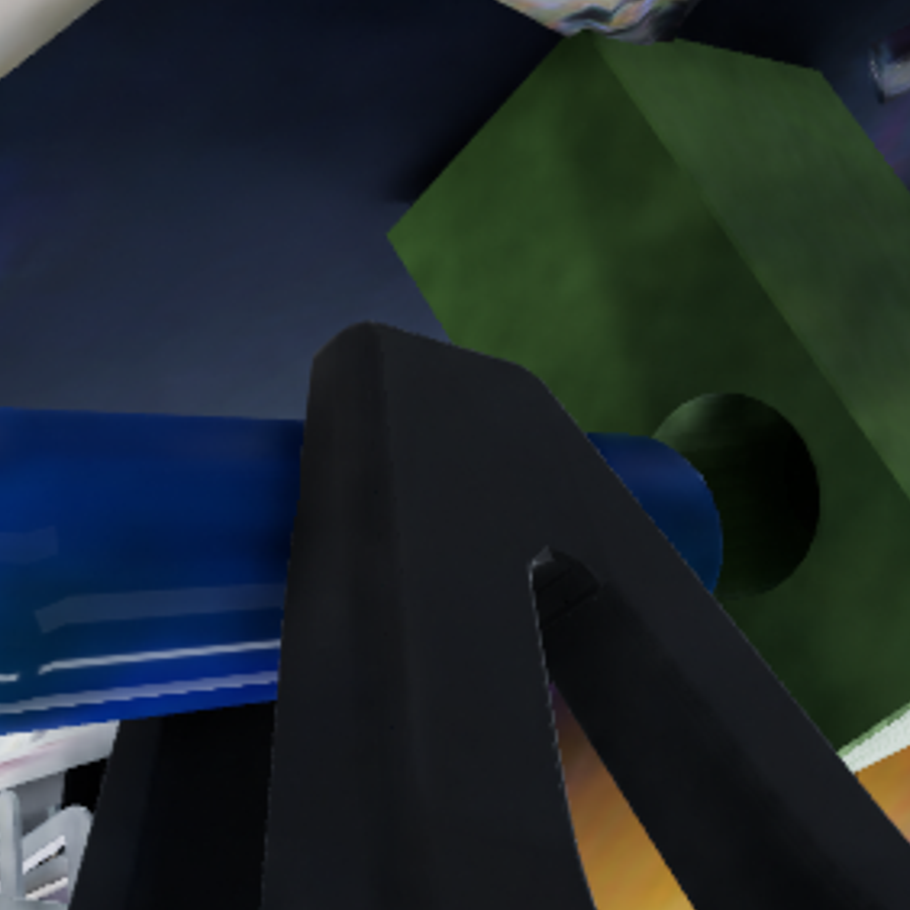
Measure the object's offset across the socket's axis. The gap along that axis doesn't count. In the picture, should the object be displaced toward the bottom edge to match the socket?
No

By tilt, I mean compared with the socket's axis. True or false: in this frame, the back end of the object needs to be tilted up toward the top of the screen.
False

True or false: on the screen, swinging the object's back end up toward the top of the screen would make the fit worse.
True
